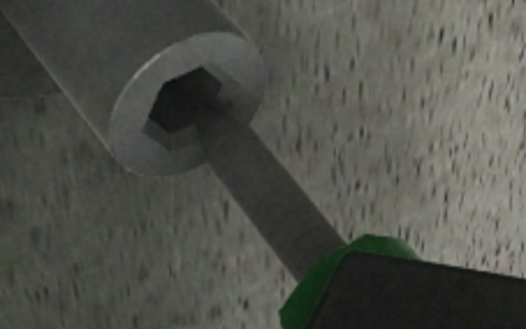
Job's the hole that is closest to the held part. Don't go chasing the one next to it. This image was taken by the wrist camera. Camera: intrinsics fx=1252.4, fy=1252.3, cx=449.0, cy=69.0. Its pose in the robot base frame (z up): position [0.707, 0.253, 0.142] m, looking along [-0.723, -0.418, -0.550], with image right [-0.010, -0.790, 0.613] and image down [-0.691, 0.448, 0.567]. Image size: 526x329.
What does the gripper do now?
Shift the held part 1.7 mm toward the camera. Then guide it straight in.
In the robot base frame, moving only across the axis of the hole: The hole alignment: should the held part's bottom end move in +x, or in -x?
+x
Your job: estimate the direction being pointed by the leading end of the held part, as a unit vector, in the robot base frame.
[0.01, -0.03, -1.00]
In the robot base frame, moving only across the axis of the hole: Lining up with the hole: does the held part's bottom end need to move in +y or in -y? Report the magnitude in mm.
+y, 1.1 mm
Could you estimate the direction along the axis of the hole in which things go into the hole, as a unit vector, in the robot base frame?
[0.00, 0.00, -1.00]
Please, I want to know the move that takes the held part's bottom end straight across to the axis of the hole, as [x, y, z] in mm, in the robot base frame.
[1.4, 1.1, 0.0]
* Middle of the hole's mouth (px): (192, 107)
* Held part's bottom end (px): (203, 112)
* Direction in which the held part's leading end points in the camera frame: [-0.59, -0.59, 0.55]
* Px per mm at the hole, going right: 8.3
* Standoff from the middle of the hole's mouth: 0.4 mm
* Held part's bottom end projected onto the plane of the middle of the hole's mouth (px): (201, 110)
